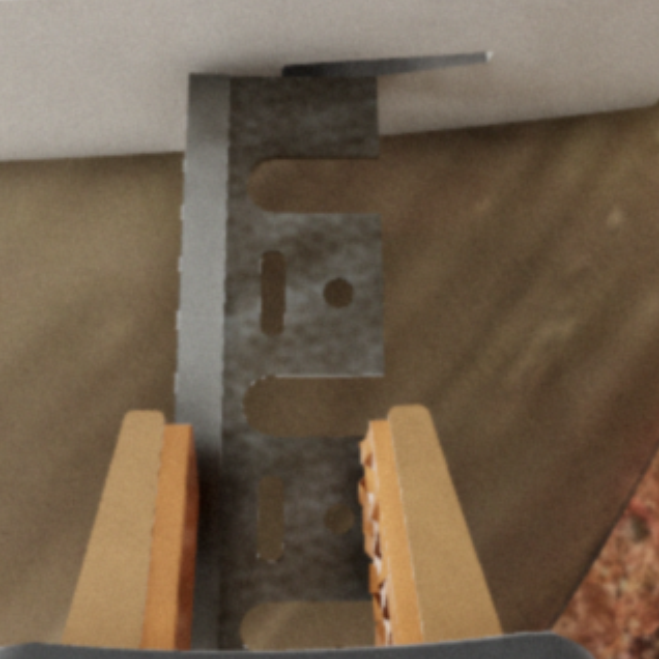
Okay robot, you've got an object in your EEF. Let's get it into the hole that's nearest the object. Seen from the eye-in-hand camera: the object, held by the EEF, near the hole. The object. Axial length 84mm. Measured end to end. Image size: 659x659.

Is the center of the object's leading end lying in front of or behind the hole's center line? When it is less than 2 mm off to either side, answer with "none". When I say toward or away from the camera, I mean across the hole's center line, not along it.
in front

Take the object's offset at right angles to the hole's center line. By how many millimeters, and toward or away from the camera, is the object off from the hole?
7.0 mm toward the camera.

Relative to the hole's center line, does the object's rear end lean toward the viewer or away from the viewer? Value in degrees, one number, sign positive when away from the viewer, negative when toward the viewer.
-1

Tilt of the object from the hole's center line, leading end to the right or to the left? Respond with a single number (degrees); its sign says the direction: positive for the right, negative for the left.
5
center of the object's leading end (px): [282, 78]
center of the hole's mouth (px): [387, 67]
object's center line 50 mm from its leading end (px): [278, 470]
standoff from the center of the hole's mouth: 0.26 cm
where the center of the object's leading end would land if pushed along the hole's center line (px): [280, 60]
